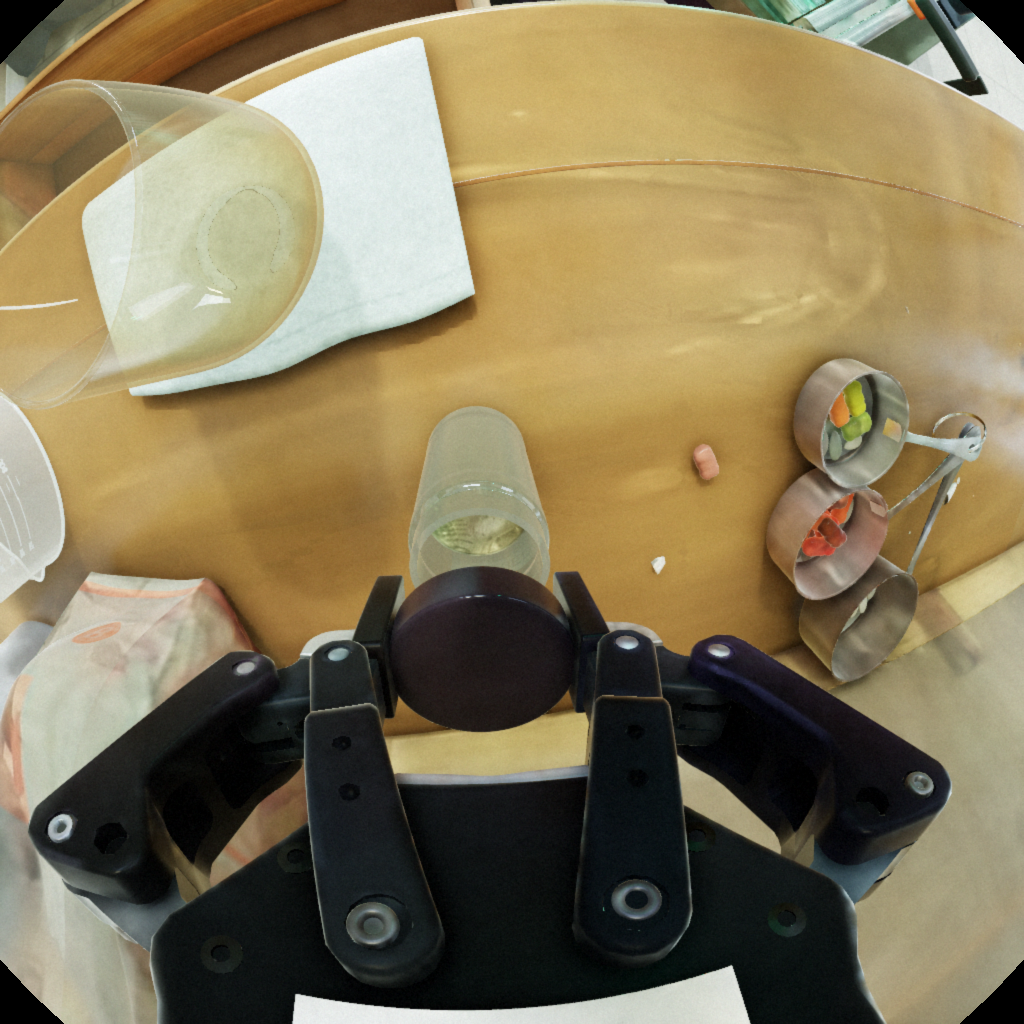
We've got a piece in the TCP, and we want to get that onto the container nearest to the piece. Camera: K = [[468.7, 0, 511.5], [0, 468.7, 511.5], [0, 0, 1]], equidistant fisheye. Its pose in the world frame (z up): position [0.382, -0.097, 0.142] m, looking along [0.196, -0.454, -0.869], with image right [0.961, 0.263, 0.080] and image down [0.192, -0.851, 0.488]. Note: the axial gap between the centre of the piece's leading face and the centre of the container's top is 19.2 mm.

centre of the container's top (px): [479, 569]
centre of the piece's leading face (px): [481, 641]
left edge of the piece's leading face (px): [393, 642]
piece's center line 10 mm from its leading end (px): [482, 668]
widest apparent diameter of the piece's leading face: 176 px
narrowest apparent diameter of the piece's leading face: 135 px
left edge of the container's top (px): [409, 571]
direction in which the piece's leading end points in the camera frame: [-0.08, -0.41, 0.91]
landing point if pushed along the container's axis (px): [479, 592]

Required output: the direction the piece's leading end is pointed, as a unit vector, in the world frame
[0.02, -0.09, -1.00]

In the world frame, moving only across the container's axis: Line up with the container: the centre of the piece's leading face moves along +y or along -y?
+y

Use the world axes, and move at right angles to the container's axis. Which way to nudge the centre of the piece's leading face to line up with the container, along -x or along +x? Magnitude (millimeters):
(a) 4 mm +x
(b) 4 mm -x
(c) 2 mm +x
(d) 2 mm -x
d

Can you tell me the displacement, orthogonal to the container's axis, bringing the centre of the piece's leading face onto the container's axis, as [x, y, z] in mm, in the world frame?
[-1.6, 7.8, 0.0]

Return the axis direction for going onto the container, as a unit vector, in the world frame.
[0.00, 0.00, -1.00]

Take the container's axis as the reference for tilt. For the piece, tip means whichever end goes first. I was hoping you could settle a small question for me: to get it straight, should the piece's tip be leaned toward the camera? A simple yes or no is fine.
Yes

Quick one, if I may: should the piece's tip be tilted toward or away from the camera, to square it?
Toward

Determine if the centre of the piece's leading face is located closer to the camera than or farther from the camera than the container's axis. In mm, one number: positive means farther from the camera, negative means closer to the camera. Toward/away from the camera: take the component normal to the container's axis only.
+8

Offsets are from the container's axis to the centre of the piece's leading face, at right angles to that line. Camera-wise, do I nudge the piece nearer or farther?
nearer
